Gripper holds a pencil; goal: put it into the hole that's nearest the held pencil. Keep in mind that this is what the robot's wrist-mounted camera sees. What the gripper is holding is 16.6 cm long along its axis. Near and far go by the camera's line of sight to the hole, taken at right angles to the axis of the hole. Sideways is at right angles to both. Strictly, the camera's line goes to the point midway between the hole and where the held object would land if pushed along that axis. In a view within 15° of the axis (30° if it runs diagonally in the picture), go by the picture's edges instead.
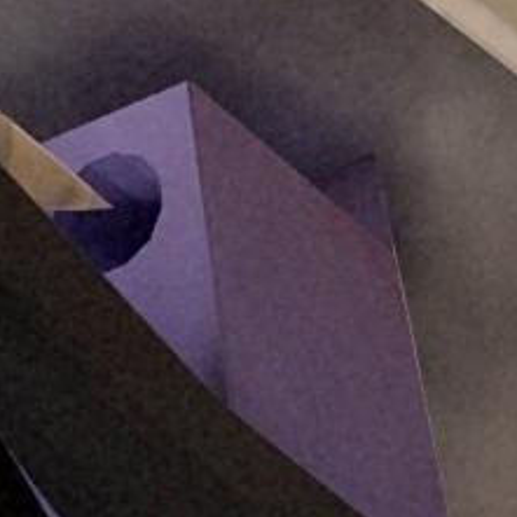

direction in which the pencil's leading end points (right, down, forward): [0.65, 0.30, 0.69]

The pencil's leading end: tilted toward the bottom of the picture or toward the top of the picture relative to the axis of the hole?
up

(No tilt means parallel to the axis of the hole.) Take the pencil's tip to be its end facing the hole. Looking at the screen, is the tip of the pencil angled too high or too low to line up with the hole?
Too high
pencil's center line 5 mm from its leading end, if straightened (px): [76, 181]
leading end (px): [114, 208]
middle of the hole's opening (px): [105, 212]

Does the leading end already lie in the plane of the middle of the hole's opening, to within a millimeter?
no
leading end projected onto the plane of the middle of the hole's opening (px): [157, 238]

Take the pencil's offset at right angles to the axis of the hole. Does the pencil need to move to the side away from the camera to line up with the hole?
Yes

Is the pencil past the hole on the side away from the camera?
No
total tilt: 10.7 deg
